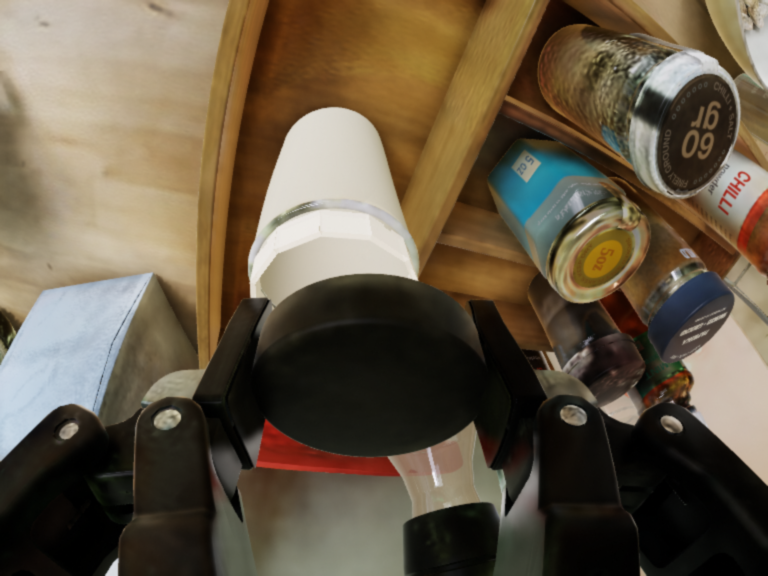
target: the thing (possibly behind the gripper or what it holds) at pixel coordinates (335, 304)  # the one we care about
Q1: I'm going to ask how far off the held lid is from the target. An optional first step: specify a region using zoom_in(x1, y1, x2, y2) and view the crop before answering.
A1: zoom_in(120, 130, 530, 540)
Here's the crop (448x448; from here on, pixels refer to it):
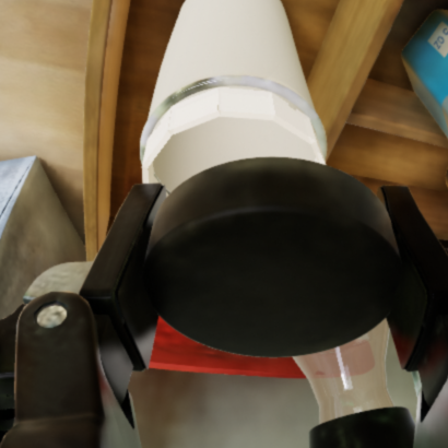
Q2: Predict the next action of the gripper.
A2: Tilt the held lid's back end 5.5 degrees to the right and 3.1 degrees further from the camera, pivoting on its leading end. Shift the held lid 6.8 mm to the left and 2.3 mm nearer to the camera. Then push it straight on.
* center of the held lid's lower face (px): (272, 250)
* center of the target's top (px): (235, 190)
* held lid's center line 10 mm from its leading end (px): (273, 289)
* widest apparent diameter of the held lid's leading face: 239 px
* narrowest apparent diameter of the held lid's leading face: 157 px
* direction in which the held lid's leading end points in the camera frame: [-0.04, -0.63, 0.78]
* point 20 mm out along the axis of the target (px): (240, 258)
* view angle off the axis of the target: 44.0 degrees
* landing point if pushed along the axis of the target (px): (264, 194)
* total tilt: 6.3 degrees
